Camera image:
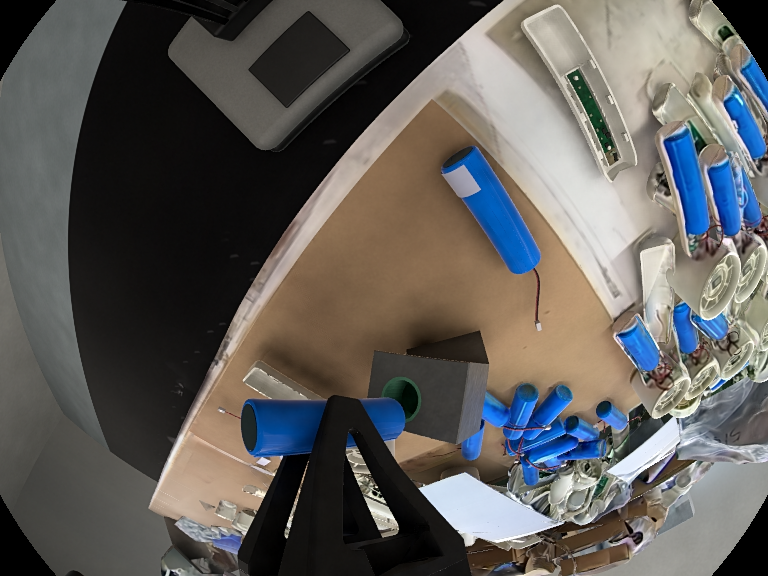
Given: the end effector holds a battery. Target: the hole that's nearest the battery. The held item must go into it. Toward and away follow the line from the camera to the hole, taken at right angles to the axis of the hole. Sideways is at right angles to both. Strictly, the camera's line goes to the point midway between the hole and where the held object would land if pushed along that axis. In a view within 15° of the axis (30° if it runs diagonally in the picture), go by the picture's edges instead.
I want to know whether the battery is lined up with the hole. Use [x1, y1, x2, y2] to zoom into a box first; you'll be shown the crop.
[210, 250, 510, 550]
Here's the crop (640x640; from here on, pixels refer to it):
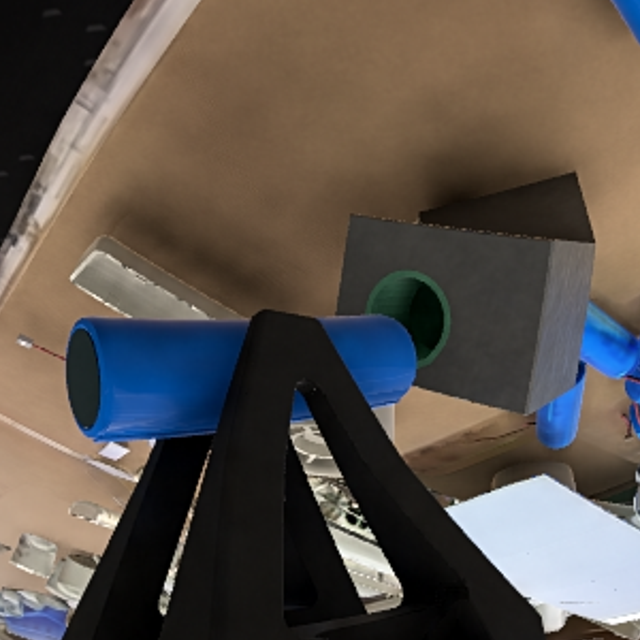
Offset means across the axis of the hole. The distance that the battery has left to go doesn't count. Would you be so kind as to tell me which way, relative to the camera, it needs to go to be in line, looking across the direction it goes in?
Away from the camera
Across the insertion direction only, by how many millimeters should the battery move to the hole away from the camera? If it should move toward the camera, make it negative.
+4.9 mm
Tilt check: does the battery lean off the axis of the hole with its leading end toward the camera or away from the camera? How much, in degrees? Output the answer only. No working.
toward, 11°
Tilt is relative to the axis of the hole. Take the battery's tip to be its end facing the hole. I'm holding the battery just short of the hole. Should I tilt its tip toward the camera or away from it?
Away from the camera.
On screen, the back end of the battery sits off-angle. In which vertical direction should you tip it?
Down
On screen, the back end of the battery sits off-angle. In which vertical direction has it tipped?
Up
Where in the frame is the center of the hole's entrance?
[406, 320]
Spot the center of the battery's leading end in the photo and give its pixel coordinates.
[385, 360]
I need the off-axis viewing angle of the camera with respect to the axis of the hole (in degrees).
31°
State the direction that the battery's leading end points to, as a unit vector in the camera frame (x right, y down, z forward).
[0.72, 0.21, 0.67]
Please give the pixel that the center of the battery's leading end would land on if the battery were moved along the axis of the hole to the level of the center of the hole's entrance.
[427, 351]
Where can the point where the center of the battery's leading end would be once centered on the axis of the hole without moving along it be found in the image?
[363, 324]
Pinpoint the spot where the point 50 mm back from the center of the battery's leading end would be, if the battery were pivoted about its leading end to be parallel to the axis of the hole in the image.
[232, 384]
